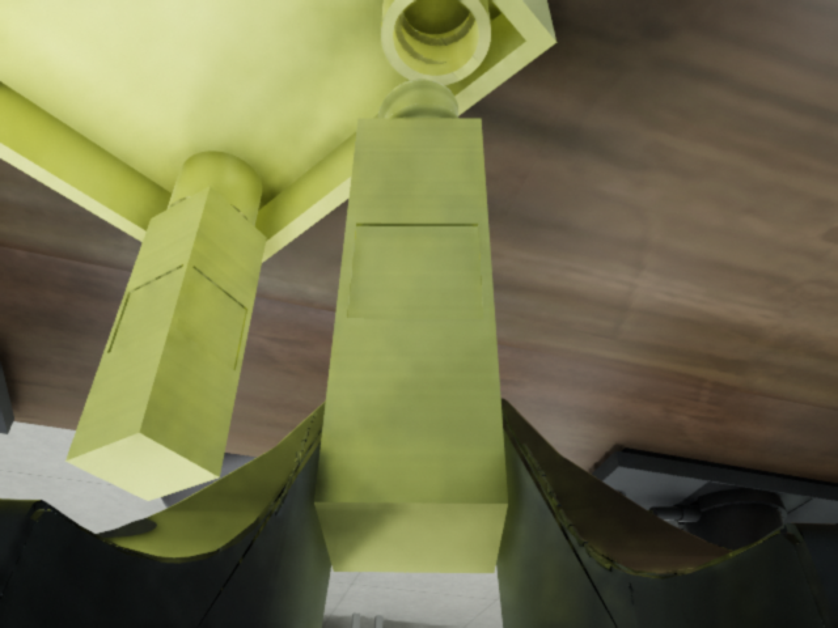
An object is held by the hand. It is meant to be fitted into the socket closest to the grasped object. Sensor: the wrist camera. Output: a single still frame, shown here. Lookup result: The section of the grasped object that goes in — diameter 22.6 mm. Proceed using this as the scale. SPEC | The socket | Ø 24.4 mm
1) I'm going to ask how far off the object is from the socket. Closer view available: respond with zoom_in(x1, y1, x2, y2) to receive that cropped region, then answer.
zoom_in(240, 0, 720, 480)
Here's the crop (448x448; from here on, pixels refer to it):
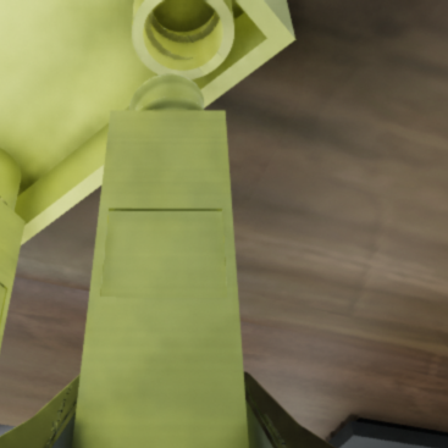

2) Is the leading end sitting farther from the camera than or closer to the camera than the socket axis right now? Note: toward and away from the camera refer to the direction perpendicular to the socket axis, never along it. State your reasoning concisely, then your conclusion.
Leading end at [169, 101], socket at [183, 34]
Gap along the axis ≈ 22.3 mm
Pushed straight in, it lands at [169, 61]
Its miss has a component of 26.4 px farther from the camera
Scale that way ≈ 2.92 px/mm
Offset = 26.4 / 2.92 = 9.0 mm
So: farther

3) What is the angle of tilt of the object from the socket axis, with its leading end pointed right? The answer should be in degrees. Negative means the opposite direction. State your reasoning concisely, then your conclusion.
Leading end at [169, 101]
50 mm back along its center line: [167, 218]
If it were straight, that would be at [169, 217]
The difference has a component of 2.1 px left
At about 3.97 px/mm, that's 2.1 / 3.97 = 0.5 mm
Its tail end leans asin(0.5 / 50) = 1° that way, so its leading end points right
So: +1

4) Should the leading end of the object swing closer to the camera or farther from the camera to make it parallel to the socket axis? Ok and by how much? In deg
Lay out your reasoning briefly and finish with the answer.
If it were straight, the object would be seen about 34° from end-on
It's seen about 34° from end-on
Its tail end leans 34 - 34 = 0°
So: 0°
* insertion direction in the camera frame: [0.00, -0.77, 0.64]
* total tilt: 1°
